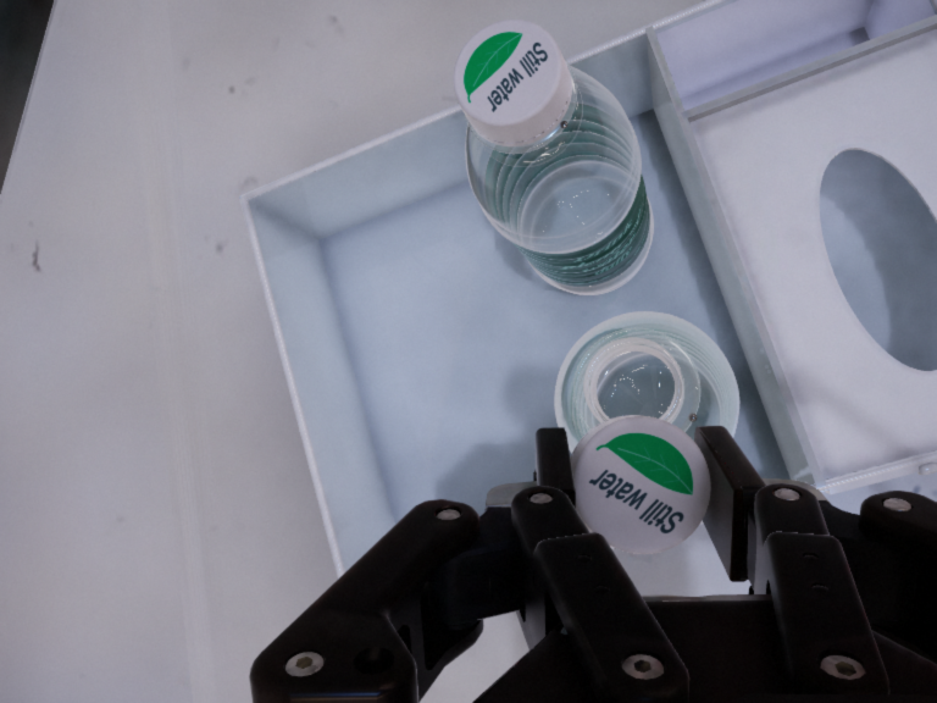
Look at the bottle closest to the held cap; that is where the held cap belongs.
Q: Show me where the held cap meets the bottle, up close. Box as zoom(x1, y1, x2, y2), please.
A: zoom(397, 163, 937, 703)
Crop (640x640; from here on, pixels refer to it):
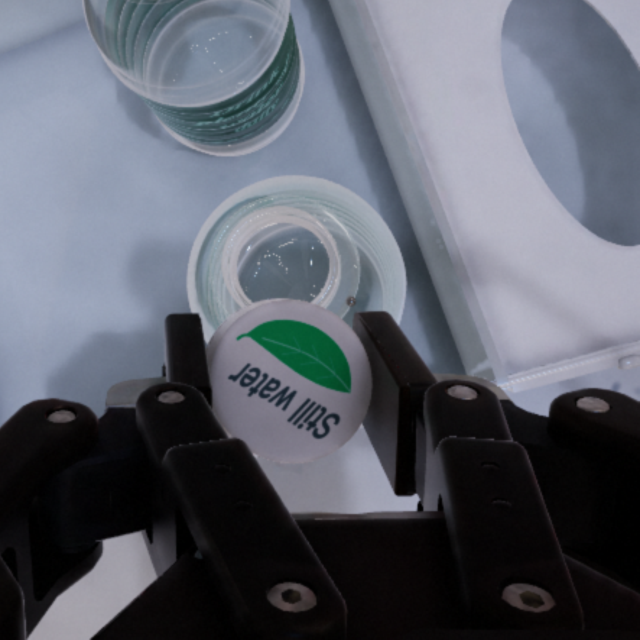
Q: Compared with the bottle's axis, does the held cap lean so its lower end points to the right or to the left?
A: Left
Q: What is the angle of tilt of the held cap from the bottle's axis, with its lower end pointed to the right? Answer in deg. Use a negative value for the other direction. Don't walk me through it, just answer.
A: -12
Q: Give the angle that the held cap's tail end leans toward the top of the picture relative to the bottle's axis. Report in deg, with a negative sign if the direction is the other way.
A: -1
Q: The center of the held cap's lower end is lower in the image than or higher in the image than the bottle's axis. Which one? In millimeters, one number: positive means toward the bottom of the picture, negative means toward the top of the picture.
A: 24
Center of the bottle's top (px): (278, 263)
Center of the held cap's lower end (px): (279, 377)
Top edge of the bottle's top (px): (277, 204)
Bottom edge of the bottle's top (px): (280, 322)
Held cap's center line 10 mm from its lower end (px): (286, 379)
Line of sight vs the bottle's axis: 6°
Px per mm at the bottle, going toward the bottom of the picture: 4.6
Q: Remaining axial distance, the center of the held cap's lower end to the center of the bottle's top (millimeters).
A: Unclear when looking along the axis: probably 0 to 23 mm. A side view would help.
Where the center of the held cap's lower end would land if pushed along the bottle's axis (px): (280, 376)
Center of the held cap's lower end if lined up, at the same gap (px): (277, 260)
